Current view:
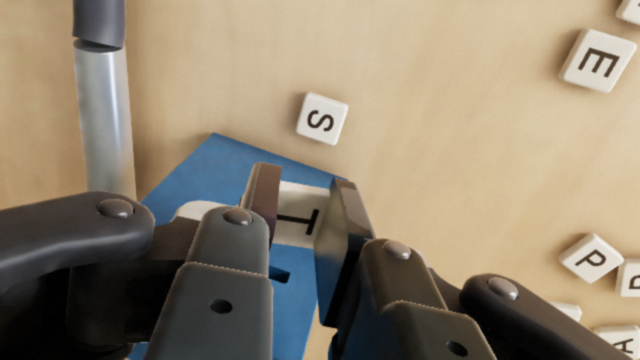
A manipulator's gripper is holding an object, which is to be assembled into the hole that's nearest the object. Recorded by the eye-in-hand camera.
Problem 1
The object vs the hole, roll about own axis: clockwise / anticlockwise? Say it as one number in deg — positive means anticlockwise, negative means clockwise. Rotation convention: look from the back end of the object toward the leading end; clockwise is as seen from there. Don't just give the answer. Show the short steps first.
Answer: Across its leading end, its midline runs from (254, 237) to (317, 246)
Matched to the hole, that would run from (256, 231) to (317, 252)
So it's rolled about 17° anticlockwise
Answer: +17
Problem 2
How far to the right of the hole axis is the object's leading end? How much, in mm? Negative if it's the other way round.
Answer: +5.9
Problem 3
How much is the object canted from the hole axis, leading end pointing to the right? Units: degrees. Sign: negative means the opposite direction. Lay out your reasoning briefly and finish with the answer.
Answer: Leading end at (286, 241)
10 mm back along its center line: (295, 214)
If it were straight, that would be at (295, 214)
The difference has a component of 0.5 px to the left
At about 3.6 px/mm, that's 0.5 / 3.6 = 0.1 mm
Its back end leans asin(0.1 / 10) = 1° that way, so its leading end points to the right
Answer: +1
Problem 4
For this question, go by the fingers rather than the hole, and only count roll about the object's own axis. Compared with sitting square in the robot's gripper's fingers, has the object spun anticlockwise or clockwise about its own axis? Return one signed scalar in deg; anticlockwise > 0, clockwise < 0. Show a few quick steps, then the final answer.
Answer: Across its leading end, its midline runs from (254, 237) to (317, 246)
Square in the fingers, that would run from (254, 234) to (317, 248)
So it's rolled about 7° anticlockwise
Answer: +7
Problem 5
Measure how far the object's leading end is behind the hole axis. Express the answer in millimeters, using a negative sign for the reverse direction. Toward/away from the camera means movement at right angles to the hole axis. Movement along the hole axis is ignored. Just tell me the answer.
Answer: -4.0
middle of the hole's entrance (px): (258, 267)
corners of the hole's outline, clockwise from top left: (230, 251), (290, 272), (286, 284), (224, 262)
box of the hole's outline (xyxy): [224, 251, 290, 284]
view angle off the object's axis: 52°
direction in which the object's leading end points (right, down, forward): [-0.27, 0.83, 0.49]
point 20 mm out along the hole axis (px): (272, 217)
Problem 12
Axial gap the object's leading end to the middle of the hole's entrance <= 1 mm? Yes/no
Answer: no
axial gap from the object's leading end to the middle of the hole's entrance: 16.1 mm
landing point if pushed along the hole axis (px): (273, 281)
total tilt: 1°
